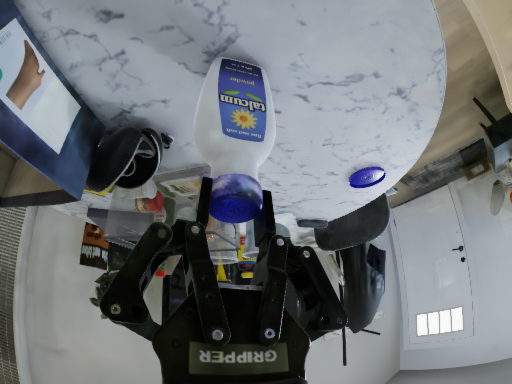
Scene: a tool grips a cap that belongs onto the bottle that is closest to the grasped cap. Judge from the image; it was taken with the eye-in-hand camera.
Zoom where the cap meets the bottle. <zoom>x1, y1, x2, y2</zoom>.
<zoom>170, 130, 280, 240</zoom>
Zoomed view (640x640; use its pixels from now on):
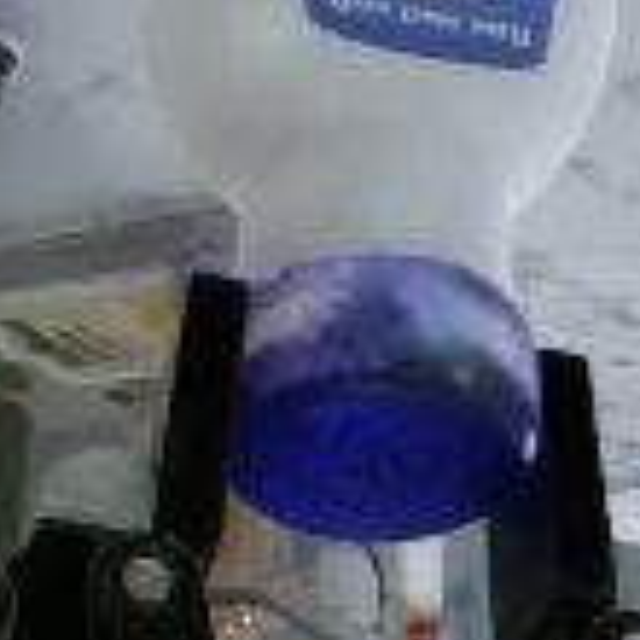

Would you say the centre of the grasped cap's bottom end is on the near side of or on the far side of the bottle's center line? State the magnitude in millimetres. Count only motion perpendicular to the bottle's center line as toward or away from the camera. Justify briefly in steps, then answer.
Leading end at [375, 360], bottle at [373, 323]
Gap along the axis ≈ 6.8 mm
Pushed straight on, it lands at [375, 312]
Its miss has a component of 11.6 px to the near side
Scale that way ≈ 3.53 px/mm
Offset = 11.6 / 3.53 = 3.3 mm
Final answer: near side, 3.3 mm

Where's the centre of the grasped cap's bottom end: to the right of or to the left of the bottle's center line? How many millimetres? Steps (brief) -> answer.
Leading end at [375, 360], bottle at [373, 323]
Gap along the axis ≈ 6.8 mm
Pushed straight on, it lands at [375, 312]
Its miss has a component of 2.4 px right
Scale that way ≈ 7.77 px/mm
Offset = 2.4 / 7.77 = 0.3 mm
Final answer: right, 0.3 mm

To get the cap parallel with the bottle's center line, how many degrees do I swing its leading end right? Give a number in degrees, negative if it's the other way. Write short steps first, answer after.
Leading end at [375, 360]
10 mm back along its center line: [374, 425]
If it were straight, that would be at [376, 434]
The difference has a component of 1.5 px left
At about 8.23 px/mm, that's 1.5 / 8.23 = 0.2 mm
Its back end leans asin(0.2 / 10) = 1° that way, so its leading end points right
Final answer: -1

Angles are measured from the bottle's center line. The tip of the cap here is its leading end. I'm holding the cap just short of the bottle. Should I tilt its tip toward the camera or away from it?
Toward the camera.

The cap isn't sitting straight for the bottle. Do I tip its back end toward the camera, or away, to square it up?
Away
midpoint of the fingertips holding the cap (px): [375, 351]
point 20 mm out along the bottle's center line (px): [373, 468]
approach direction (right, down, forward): [-0.04, -0.91, 0.42]
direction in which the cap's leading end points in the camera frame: [-0.04, -0.78, 0.62]
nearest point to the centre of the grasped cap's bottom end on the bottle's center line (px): [373, 371]
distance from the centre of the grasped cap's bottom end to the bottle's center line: 3.3 mm
